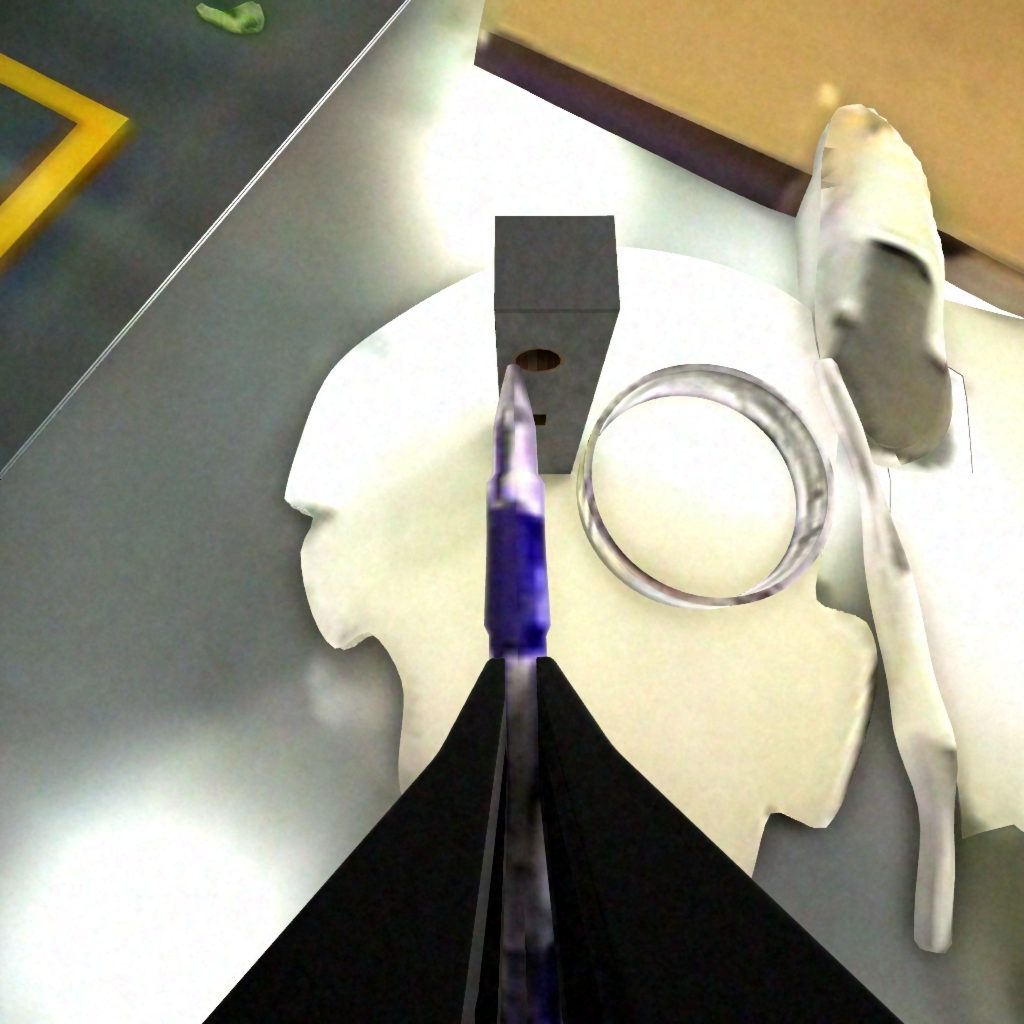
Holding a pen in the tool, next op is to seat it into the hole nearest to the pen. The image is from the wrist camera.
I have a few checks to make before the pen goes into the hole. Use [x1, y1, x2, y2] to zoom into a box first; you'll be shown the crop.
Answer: [410, 290, 620, 500]
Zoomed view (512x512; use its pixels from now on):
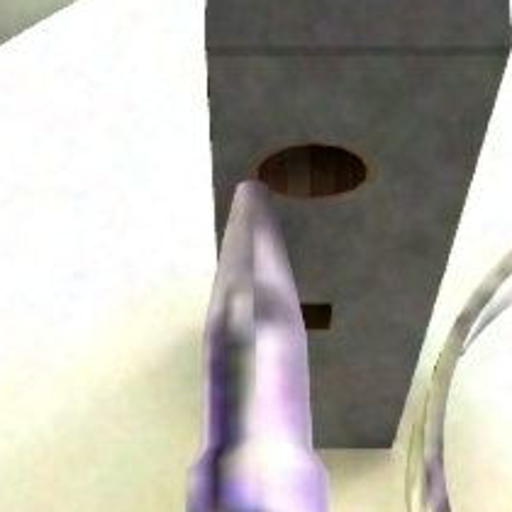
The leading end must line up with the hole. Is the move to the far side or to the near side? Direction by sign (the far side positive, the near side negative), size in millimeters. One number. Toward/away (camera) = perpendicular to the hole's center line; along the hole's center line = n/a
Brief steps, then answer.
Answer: Leading end at [252, 186], hole at [312, 173]
Gap along the axis ≈ 3.5 mm
Pushed straight in, it lands at [252, 151]
Its miss has a component of 23.4 px to the near side
Scale that way ≈ 5.96 px/mm
Offset = 23.4 / 5.96 = 3.9 mm
So: 3.9
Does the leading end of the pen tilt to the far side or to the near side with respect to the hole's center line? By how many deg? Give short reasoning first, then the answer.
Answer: If it were straight, the pen would be seen about 60° from end-on
It's seen about 65° from end-on
Its back end leans 65 - 60 = 5° to the far side, so its leading end points to the near side
So: 5° to the near side
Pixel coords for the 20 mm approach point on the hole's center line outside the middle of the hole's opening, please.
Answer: [315, 376]
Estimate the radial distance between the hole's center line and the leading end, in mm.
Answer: 6.7
